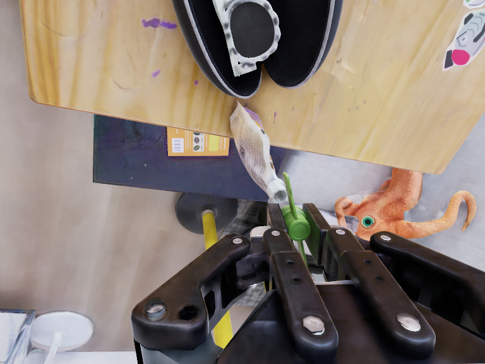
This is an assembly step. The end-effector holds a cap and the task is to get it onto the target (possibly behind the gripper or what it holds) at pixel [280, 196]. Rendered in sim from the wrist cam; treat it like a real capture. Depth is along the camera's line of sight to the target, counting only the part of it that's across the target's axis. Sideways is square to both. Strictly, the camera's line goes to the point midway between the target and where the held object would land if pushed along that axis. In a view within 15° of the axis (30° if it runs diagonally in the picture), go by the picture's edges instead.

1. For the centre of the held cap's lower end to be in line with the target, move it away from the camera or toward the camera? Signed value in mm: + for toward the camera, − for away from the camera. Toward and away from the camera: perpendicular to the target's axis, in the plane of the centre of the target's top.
0.2
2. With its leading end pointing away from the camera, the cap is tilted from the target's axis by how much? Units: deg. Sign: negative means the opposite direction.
18
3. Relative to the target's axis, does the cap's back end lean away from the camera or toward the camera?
Toward
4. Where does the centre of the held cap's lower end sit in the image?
(290, 218)
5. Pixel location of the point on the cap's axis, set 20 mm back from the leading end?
(300, 231)
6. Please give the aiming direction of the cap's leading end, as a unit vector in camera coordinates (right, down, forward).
[-0.10, -0.24, 0.97]
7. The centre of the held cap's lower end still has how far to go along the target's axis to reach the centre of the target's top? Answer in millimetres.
23.2 mm
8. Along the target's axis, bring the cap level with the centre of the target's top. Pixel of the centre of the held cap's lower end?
(278, 197)
